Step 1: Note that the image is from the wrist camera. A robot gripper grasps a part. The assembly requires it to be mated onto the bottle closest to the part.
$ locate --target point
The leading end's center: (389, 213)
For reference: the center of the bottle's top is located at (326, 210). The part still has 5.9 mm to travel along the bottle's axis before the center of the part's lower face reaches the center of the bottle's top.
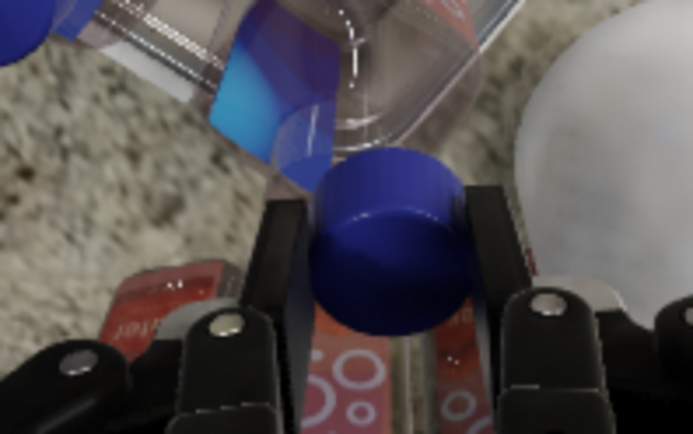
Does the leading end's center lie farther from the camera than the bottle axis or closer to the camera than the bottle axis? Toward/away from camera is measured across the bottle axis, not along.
closer
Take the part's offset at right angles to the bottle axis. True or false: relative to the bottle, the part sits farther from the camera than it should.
False
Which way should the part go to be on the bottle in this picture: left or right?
left
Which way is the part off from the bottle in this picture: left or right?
right
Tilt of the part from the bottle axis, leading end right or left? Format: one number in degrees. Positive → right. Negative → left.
-1
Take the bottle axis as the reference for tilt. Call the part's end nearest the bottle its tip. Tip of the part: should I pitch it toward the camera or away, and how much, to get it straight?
Away, 4°
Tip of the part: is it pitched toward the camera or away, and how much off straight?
Toward, 4°
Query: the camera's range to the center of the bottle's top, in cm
19.2 cm
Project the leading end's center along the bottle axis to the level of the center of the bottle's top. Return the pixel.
(389, 195)
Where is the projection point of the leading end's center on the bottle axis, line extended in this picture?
(324, 228)
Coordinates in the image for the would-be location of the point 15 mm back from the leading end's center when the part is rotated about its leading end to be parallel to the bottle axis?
(390, 266)
